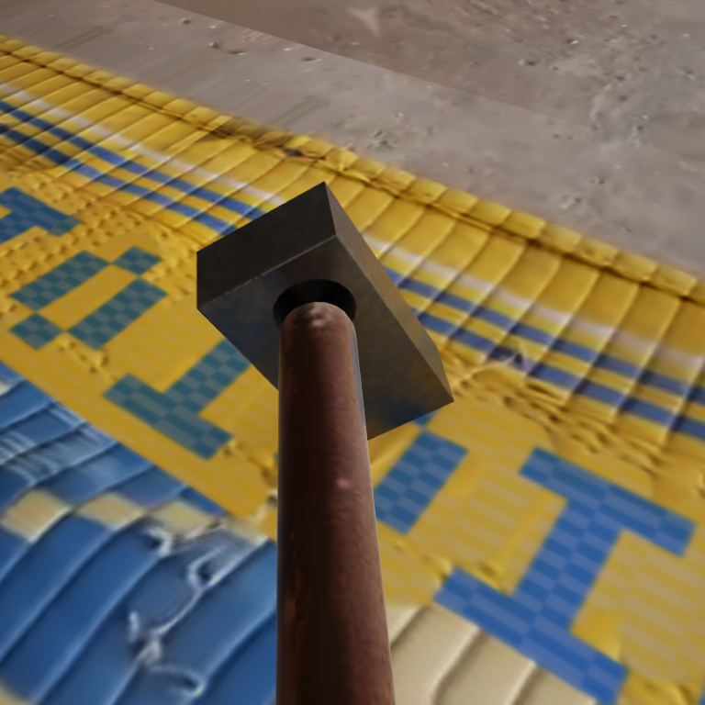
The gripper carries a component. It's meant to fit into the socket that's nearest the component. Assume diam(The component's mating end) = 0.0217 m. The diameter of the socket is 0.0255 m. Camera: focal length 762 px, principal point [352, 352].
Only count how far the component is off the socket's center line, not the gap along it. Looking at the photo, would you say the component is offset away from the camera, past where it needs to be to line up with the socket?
No
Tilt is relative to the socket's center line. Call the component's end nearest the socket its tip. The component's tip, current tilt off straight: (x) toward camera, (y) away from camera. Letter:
y
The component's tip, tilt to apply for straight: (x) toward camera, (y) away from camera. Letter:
x
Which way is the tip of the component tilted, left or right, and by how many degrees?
Right, 4.2 degrees
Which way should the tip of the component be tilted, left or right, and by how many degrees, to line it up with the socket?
Left, 4.2 degrees
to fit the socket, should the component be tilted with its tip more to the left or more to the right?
left
